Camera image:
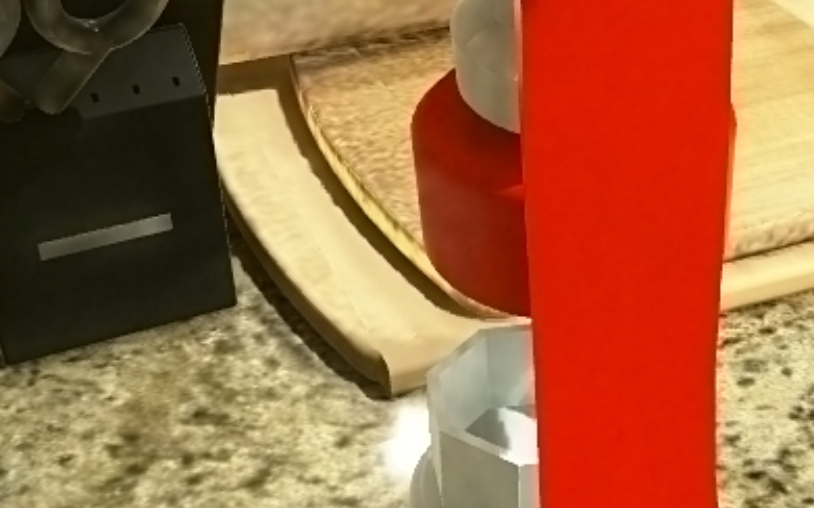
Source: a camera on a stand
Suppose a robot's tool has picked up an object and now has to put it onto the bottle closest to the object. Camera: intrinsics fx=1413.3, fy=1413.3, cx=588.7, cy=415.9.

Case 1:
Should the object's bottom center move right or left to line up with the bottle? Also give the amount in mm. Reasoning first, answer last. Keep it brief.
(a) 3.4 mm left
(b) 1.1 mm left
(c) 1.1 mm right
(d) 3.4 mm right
Bottom at (576, 225), bottle at (543, 387)
Gap along the axis ≈ 19.7 mm
Pushed straight on, it lands at (572, 371)
Its miss has a component of 29.3 px right
Scale that way ≈ 8.66 px/mm
Offset = 29.3 / 8.66 = 3.4 mm
So: a
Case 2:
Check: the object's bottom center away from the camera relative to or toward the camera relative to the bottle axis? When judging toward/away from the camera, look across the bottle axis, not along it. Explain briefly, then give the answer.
Bottom at (576, 225), bottle at (543, 387)
Gap along the axis ≈ 19.7 mm
Pushed straight on, it lands at (572, 371)
Its miss has a component of 16.9 px away from the camera
Scale that way ≈ 5.25 px/mm
Offset = 16.9 / 5.25 = 3.2 mm
So: Away
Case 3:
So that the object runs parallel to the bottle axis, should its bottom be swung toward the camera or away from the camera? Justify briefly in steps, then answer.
If it were straight, the object would be seen about 59° from end-on
It's seen about 55° from end-on
Its upper end leans 59 - 55 = 4° toward the camera, so its bottom points away from the camera
So: Toward
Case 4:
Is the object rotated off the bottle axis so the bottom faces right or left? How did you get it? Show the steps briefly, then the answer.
Bottom at (576, 225)
20 mm back along its center line: (571, 57)
If it were straight, that would be at (580, 50)
The difference has a component of 8.3 px left
At about 10.16 px/mm, that's 8.3 / 10.16 = 0.8 mm
Its upper end leans asin(0.8 / 20) = 2° that way, so its bottom points right
So: Right
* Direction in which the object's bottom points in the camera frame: [0.01, 0.73, 0.68]
